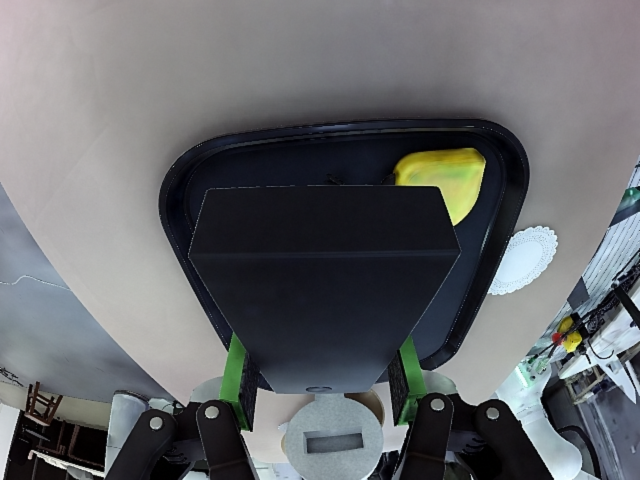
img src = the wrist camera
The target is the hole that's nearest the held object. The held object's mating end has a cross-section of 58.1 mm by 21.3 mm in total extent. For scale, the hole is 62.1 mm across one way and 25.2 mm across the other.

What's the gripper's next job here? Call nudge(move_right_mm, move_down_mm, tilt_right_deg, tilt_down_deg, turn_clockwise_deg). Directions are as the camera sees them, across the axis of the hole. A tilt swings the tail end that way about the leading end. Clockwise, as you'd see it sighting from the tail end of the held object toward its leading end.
nudge(0.0, 6.7, -5, -11, -4)
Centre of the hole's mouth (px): [333, 440]
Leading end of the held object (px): [321, 378]
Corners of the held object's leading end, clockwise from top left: [276, 363], [366, 361], [368, 392], [275, 394]
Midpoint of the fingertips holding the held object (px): [322, 333]
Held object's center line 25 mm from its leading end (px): [321, 368]
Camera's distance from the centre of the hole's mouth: 34.8 cm
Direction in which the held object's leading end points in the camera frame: [0.00, 0.61, 0.79]
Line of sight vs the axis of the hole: 13 degrees
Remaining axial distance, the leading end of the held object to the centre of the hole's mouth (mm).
Can't tell exactly when looking along the axis: about 134 to 170 mm. A side view would settle it.
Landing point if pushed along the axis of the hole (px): [333, 434]
